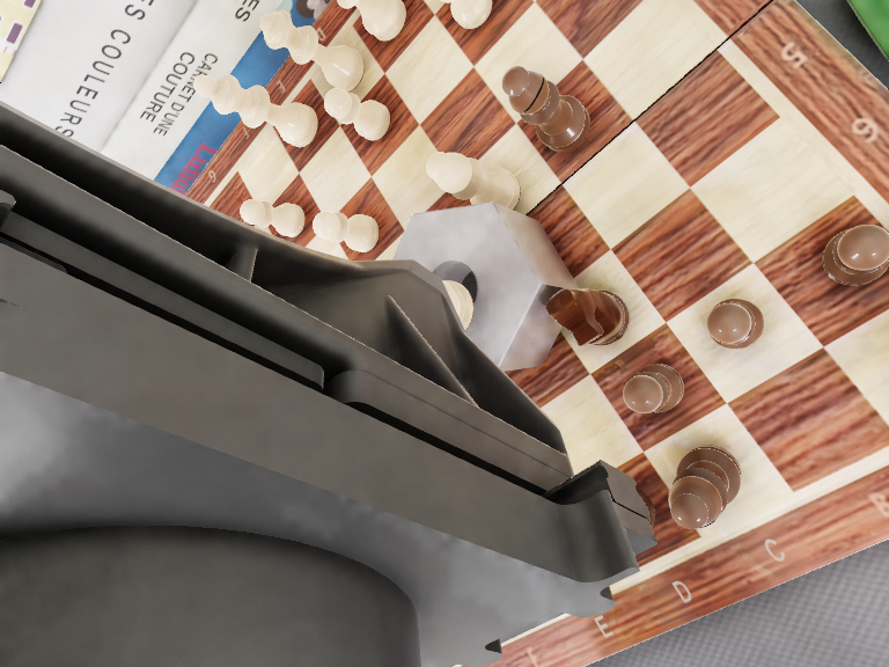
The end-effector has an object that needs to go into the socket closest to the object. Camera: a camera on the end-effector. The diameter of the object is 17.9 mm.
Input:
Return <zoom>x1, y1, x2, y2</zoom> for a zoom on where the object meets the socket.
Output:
<zoom>380, 230, 540, 390</zoom>
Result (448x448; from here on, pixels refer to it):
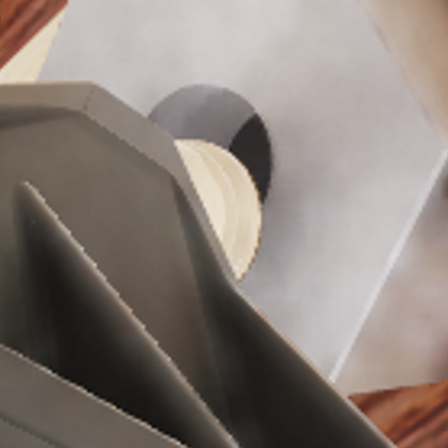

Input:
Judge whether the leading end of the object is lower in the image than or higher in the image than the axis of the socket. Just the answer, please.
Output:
lower

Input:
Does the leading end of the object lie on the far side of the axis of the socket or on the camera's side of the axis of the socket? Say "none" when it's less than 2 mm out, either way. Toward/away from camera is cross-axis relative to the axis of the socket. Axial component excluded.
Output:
camera's side

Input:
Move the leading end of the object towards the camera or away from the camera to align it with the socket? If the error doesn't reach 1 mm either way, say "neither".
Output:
away

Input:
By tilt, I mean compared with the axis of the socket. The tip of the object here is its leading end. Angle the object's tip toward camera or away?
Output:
away

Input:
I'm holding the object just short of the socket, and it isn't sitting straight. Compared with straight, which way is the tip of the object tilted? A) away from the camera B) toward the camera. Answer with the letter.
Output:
B

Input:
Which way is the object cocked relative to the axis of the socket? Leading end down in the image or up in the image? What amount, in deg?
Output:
down, 3.1°
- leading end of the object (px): [193, 224]
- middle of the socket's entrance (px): [200, 166]
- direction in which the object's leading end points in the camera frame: [0.57, 0.06, 0.82]
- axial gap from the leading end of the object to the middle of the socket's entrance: 6 mm
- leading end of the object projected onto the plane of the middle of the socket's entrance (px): [220, 225]
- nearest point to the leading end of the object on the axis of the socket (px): [173, 162]
